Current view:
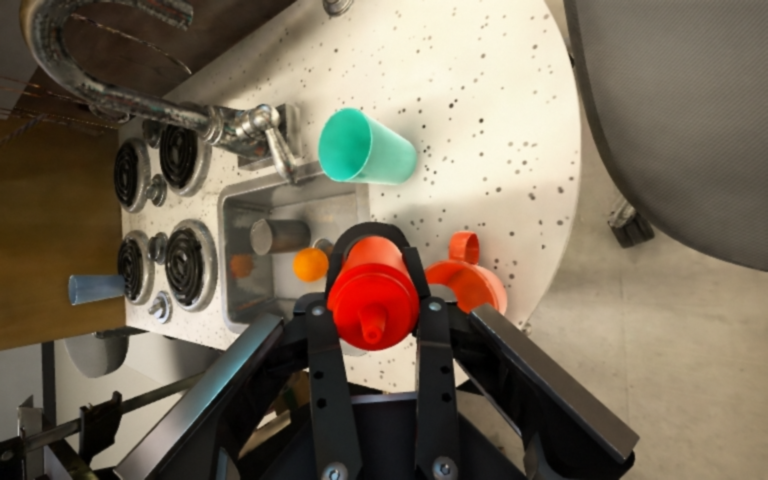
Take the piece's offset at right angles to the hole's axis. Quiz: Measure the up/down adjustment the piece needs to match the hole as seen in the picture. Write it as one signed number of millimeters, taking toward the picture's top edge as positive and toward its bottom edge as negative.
-2.4 mm

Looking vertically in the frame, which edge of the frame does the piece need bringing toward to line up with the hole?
The bottom edge

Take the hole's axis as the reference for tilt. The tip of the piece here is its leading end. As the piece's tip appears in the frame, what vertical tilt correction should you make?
Tip tilted down
